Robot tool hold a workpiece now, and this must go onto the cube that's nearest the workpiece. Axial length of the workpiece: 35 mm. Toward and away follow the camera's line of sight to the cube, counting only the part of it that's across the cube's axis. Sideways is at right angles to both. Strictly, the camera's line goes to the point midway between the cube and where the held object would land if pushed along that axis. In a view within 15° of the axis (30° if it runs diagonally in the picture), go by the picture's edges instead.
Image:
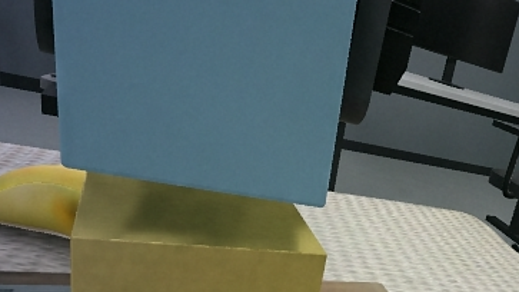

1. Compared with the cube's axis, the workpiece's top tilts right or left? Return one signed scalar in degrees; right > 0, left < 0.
-1

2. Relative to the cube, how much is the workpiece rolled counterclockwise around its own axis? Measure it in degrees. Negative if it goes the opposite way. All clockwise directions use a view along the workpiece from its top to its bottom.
-10

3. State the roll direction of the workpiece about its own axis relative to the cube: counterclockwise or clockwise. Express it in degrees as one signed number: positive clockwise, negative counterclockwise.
10

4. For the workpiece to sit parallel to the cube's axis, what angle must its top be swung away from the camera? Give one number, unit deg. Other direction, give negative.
-1

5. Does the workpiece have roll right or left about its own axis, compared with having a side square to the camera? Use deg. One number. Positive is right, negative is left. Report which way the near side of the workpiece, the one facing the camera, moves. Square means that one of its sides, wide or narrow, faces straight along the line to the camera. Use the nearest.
-3
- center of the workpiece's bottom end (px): (213, 163)
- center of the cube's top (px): (202, 206)
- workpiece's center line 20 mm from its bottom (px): (222, 32)
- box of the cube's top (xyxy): [68, 161, 329, 254]
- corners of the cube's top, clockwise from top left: (85, 161), (284, 188), (329, 254), (68, 236)
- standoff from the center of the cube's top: 8.5 mm
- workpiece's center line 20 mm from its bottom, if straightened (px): (224, 33)
